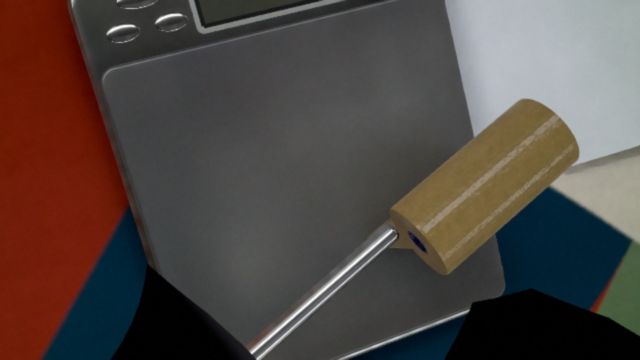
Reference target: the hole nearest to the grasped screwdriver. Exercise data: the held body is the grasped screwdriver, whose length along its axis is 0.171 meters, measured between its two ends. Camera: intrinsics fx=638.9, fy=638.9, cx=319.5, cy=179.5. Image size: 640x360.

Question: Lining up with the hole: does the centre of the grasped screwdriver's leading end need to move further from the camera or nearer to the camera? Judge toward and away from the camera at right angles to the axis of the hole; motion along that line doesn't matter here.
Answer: Nearer
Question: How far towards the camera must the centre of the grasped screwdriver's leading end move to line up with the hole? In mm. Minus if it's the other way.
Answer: 2
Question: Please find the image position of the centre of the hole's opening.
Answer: (417, 242)
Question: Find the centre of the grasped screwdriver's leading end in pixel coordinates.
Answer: (394, 228)
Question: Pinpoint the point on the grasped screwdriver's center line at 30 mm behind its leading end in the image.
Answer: (288, 322)
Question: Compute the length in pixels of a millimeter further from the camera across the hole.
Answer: 1.0
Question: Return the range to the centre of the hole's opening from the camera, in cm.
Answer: 13.8 cm
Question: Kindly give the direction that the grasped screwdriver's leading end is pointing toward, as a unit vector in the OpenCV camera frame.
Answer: [0.75, -0.64, 0.16]
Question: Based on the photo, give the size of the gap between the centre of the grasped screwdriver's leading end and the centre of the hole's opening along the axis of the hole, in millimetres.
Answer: 2 mm
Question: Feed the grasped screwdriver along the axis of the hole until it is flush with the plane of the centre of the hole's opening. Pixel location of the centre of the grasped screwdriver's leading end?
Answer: (399, 224)
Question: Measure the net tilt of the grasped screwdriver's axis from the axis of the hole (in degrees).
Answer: 1 degree
